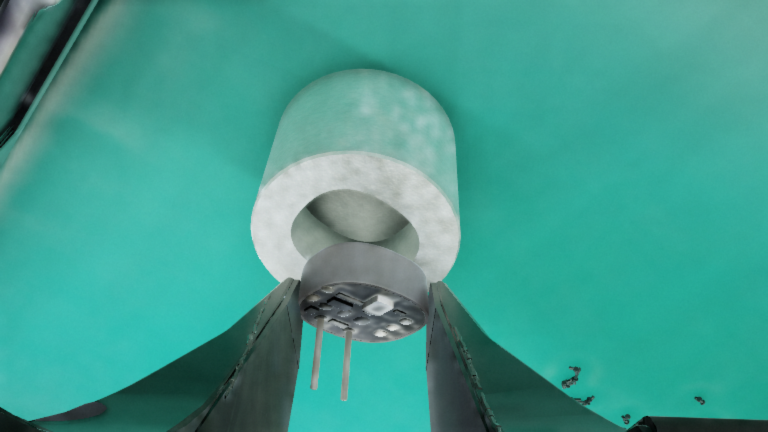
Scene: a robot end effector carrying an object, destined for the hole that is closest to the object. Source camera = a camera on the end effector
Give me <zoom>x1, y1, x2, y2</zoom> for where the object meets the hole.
<zoom>240, 130, 530, 420</zoom>
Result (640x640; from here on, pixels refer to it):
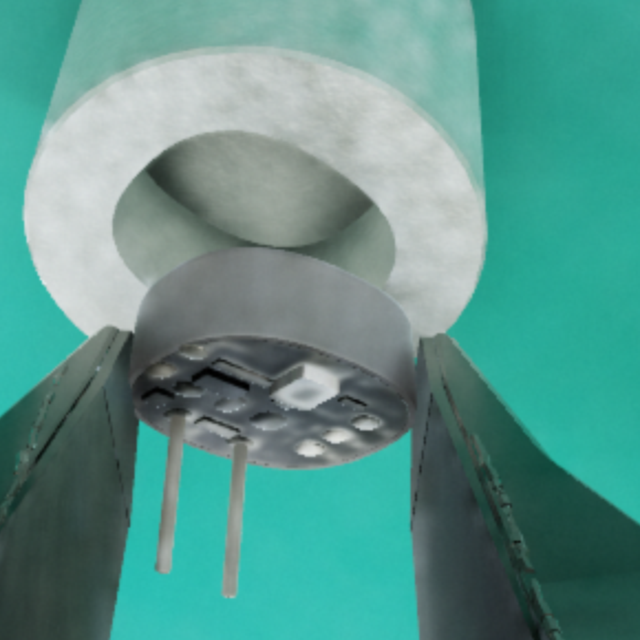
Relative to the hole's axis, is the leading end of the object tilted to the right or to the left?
Left
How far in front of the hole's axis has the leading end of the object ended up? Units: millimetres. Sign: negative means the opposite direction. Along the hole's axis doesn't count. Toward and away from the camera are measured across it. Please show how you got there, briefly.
Leading end at [276, 314], hole at [254, 242]
Gap along the axis ≈ 7.4 mm
Pushed straight in, it lands at [281, 264]
Its miss has a component of 19.0 px away from the viewer
Scale that way ≈ 7.33 px/mm
Offset = 19.0 / 7.33 = 2.6 mm
So: -2.6
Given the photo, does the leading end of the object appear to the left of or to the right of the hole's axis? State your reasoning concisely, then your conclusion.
Leading end at [276, 314], hole at [254, 242]
Gap along the axis ≈ 7.4 mm
Pushed straight in, it lands at [281, 264]
Its miss has a component of 29.2 px to the right
Scale that way ≈ 9.79 px/mm
Offset = 29.2 / 9.79 = 3.0 mm
So: Right
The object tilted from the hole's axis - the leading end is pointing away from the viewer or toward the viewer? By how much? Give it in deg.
16° toward
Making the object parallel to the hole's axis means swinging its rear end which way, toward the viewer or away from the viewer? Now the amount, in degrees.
16° toward
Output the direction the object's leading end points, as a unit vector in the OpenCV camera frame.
[0.04, -0.82, 0.57]
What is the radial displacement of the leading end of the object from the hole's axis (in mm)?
4.0
